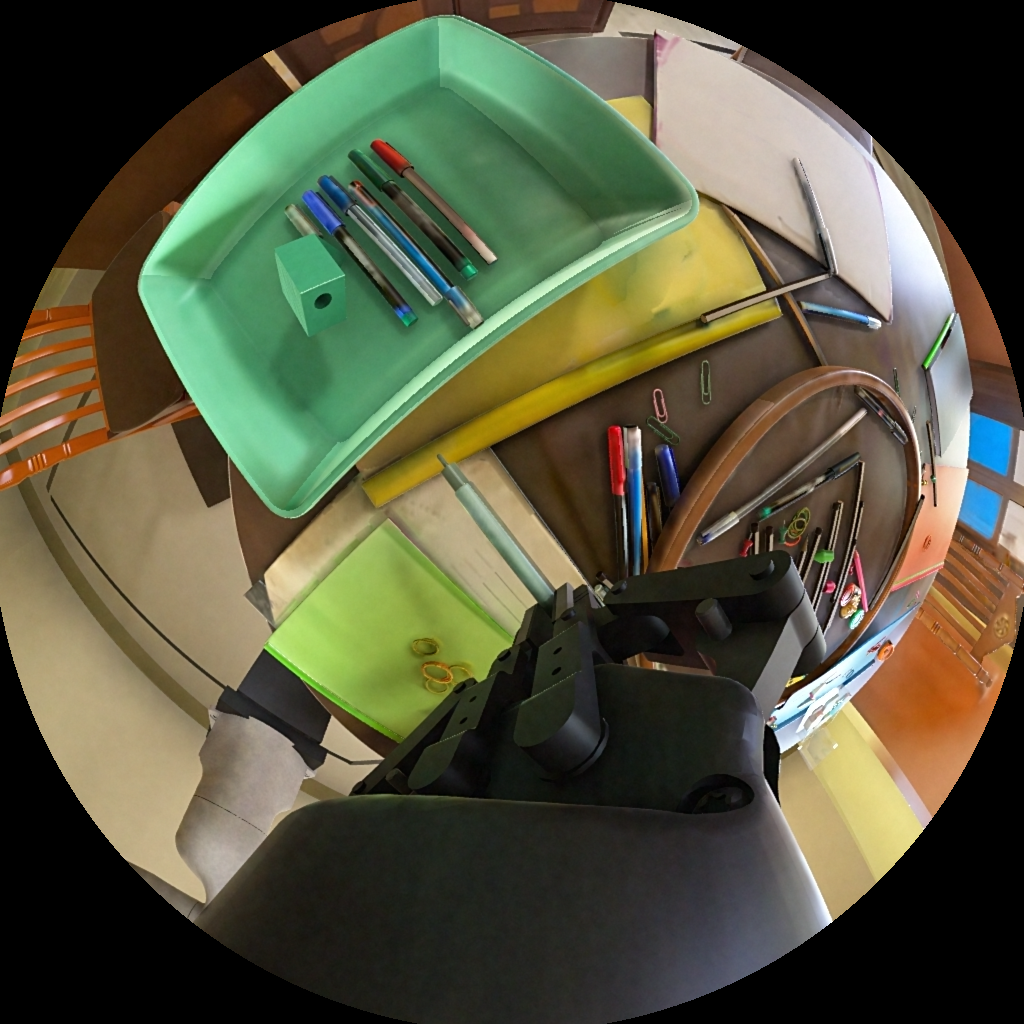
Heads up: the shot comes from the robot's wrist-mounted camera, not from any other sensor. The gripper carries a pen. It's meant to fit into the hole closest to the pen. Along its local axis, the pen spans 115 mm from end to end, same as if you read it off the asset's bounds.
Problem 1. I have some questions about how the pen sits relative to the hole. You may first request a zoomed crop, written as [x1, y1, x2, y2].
[240, 250, 560, 570]
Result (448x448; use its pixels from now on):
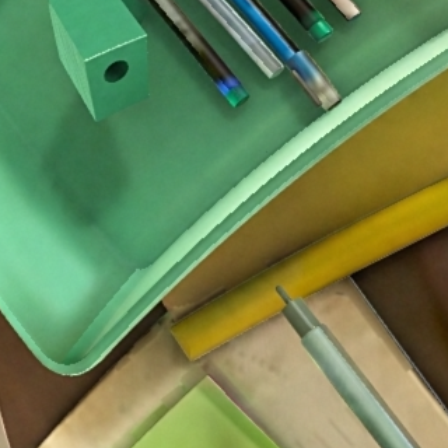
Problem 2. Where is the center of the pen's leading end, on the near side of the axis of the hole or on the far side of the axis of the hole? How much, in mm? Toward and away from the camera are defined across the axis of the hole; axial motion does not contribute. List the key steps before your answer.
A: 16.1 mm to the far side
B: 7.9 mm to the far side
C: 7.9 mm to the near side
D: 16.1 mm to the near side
Leading end at (276, 286), hole at (116, 71)
Gap along the axis ≈ 101.5 mm
Pushed straight in, it lands at (131, 77)
Its miss has a component of 13.3 px to the far side
Scale that way ≈ 1.69 px/mm
Offset = 13.3 / 1.69 = 7.9 mm
=> B
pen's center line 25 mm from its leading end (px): (325, 350)
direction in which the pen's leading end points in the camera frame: [-0.61, -0.79, 0.02]
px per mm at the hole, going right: 2.8
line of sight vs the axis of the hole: 47°
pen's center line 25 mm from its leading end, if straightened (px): (324, 351)
